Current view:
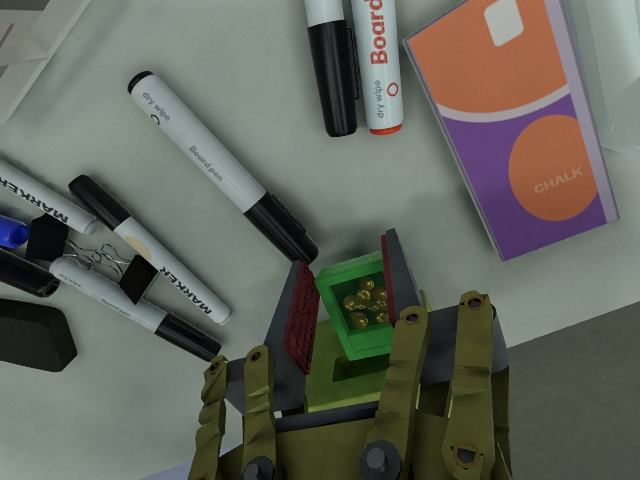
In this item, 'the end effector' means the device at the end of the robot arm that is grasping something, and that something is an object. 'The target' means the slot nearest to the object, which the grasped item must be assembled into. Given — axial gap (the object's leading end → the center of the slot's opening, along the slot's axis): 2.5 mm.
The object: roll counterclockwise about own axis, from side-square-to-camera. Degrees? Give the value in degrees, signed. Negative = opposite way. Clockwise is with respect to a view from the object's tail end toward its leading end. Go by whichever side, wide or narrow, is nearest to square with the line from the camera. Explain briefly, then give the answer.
Across its leading end, its midline runs from (351, 353) to (422, 338)
Square to the camera, that would run from (351, 359) to (420, 332)
So it's rolled about 15° clockwise
Answer: -15
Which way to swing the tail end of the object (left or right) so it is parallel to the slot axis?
left
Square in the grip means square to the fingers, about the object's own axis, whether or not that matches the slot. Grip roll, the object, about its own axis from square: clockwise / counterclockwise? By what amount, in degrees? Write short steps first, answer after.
Across its leading end, its midline runs from (351, 353) to (422, 338)
Square in the fingers, that would run from (351, 353) to (422, 337)
So it's rolled about 0°
Answer: 0°
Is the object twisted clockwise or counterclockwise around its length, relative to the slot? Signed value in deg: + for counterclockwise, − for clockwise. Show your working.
Across its leading end, its midline runs from (351, 353) to (422, 338)
Matched to the slot, that would run from (351, 353) to (422, 337)
So it's rolled about 0°
Answer: 0
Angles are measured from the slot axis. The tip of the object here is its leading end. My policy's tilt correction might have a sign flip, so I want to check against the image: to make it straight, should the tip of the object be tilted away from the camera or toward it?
The tip should be tilted away from the camera.
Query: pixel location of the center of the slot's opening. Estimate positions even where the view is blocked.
(367, 361)
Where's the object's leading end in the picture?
(385, 345)
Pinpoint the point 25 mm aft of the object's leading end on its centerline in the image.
(370, 309)
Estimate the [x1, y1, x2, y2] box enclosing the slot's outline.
[332, 339, 404, 382]
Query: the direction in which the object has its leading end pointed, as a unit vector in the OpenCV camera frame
[0.38, 0.90, 0.23]
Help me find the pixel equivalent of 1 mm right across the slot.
1.7
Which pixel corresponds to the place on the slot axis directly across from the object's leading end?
(365, 358)
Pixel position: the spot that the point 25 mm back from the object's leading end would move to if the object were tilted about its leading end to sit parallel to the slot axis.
(367, 314)
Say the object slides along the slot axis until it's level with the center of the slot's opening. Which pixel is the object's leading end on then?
(387, 348)
